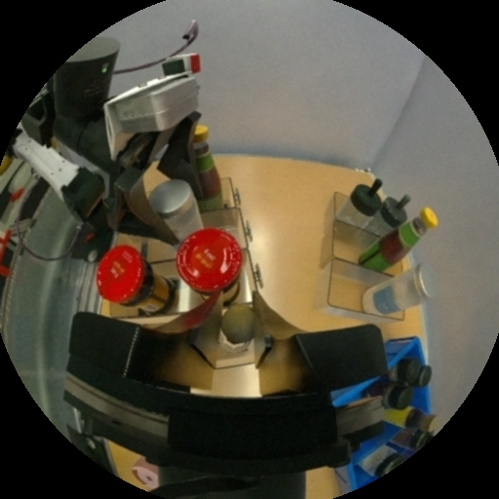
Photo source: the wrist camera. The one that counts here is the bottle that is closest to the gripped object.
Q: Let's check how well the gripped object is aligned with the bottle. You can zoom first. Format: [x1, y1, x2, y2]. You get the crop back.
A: [190, 260, 300, 370]
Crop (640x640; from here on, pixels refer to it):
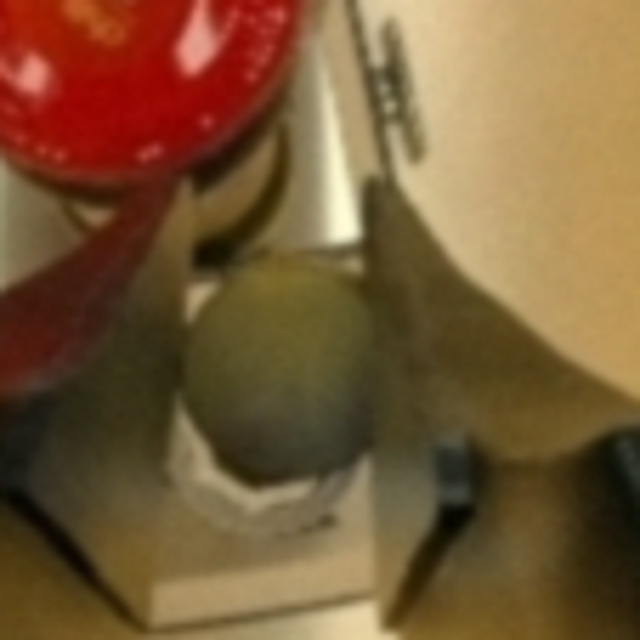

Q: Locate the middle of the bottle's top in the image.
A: (260, 437)

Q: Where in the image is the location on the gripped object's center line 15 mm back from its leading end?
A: (290, 370)

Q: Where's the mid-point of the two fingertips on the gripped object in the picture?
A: (294, 172)

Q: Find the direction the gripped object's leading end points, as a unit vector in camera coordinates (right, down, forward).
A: [-0.02, 0.21, 0.98]

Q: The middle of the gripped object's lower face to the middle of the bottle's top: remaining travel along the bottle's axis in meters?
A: Can't tell exactly when looking along the axis: roughly 0.000 to 0.015 m. A side view would settle it.

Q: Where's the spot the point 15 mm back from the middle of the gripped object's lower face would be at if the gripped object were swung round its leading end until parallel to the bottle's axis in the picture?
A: (296, 340)

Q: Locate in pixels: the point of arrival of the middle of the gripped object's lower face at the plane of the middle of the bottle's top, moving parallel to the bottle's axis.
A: (294, 352)

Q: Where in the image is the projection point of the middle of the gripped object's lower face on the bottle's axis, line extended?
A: (259, 437)

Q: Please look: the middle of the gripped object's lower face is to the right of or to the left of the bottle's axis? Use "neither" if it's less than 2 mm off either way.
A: Right

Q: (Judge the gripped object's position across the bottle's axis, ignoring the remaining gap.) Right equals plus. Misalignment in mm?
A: 5 mm

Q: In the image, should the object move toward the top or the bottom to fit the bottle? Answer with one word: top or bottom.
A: bottom

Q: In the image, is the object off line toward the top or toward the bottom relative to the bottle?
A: Toward the top

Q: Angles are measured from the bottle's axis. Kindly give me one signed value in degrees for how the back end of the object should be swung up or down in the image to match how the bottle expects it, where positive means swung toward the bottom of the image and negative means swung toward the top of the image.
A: -14.2°

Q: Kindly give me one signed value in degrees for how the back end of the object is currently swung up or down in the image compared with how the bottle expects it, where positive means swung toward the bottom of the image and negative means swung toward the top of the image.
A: +14.2°
